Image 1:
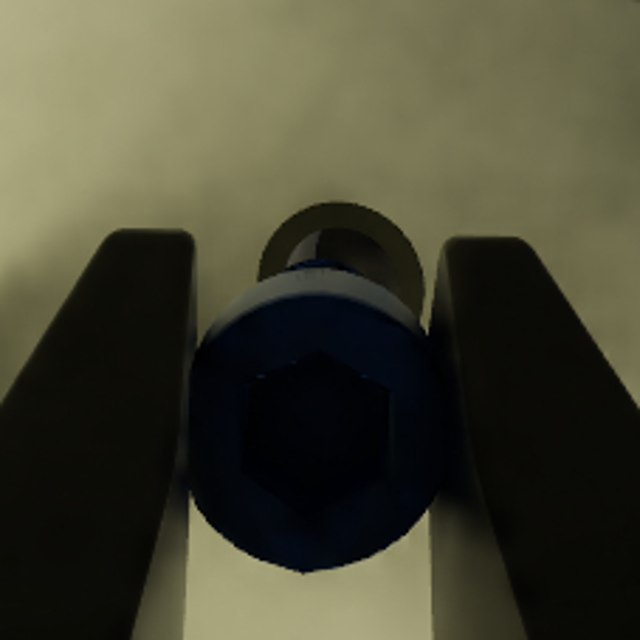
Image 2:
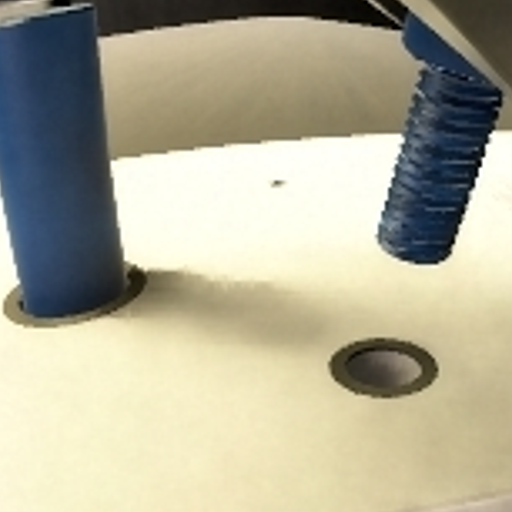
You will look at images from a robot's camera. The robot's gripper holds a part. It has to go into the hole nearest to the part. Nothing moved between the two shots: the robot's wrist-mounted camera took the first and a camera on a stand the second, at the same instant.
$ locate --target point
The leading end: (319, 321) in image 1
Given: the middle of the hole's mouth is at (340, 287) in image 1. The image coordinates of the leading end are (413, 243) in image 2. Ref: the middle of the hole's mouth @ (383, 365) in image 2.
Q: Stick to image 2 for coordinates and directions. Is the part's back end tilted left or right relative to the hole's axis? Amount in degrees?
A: 12° right

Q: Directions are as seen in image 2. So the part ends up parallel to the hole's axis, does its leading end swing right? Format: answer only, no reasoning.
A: yes

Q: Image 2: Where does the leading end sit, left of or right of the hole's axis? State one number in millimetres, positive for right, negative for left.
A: 2.6

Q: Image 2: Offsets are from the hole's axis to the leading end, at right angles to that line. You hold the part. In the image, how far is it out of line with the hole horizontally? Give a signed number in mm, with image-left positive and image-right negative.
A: -2.6 mm

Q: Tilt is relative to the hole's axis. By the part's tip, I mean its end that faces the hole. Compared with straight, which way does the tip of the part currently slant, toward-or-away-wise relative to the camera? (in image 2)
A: Away from the camera

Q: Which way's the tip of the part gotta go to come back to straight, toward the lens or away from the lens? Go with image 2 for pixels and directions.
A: Toward

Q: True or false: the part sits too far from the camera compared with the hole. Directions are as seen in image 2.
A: False

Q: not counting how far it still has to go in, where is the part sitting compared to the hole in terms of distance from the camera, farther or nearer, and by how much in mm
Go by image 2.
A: nearer, 0.9 mm
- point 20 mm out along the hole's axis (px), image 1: (264, 360)
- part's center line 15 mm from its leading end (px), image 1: (317, 371)
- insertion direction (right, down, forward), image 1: [0.19, -0.03, 0.98]
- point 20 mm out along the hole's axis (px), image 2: (389, 201)
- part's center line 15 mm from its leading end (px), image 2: (453, 112)
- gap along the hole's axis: 15.8 mm
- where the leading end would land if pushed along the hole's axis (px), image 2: (406, 371)
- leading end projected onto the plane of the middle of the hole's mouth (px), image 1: (371, 268)
